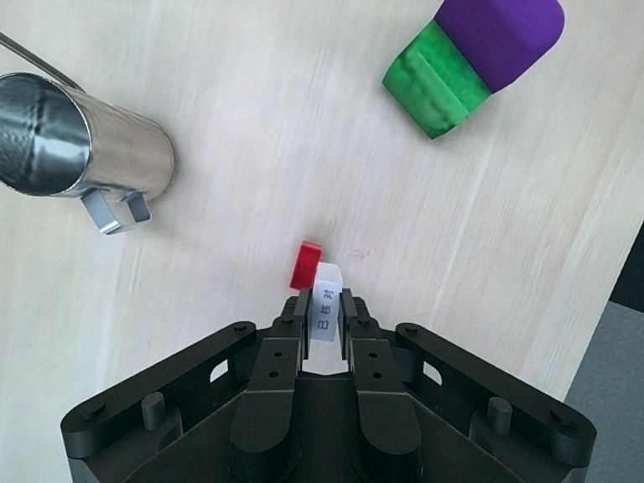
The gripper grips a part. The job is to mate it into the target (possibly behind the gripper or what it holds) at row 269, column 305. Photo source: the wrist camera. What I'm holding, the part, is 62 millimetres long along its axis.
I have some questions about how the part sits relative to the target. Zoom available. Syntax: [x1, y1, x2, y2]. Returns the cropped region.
[270, 210, 410, 350]
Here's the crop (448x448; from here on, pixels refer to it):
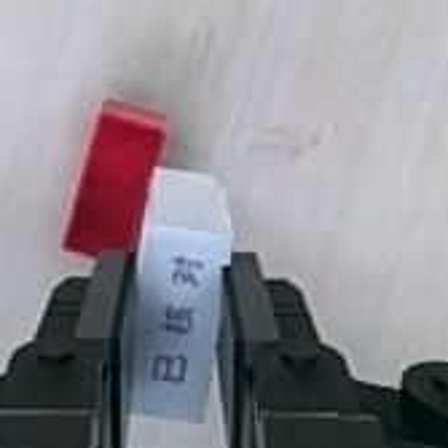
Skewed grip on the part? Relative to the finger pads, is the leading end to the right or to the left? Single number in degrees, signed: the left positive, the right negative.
1
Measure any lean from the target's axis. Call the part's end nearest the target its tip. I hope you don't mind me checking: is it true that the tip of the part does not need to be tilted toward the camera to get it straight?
No
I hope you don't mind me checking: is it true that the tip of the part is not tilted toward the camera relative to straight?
Yes
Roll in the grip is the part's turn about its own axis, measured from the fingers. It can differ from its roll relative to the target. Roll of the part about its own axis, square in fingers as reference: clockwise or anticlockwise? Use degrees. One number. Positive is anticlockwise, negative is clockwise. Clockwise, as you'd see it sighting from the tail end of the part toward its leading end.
-9
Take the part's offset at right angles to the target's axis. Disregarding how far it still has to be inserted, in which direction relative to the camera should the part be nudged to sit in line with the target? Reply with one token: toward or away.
toward
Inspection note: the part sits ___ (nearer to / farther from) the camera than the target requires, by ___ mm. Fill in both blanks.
Farther from, 9.4 mm
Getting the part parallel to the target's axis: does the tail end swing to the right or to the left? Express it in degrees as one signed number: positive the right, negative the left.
1
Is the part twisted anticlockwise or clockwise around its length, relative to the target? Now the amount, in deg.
anticlockwise, 7 deg
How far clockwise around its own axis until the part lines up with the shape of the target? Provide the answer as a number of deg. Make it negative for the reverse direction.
7
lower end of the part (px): (173, 241)
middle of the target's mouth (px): (113, 190)
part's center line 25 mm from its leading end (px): (174, 268)
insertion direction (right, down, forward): [-0.01, -0.16, 0.99]
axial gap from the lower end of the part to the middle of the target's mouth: 7.9 mm
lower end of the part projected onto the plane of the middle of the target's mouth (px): (173, 231)
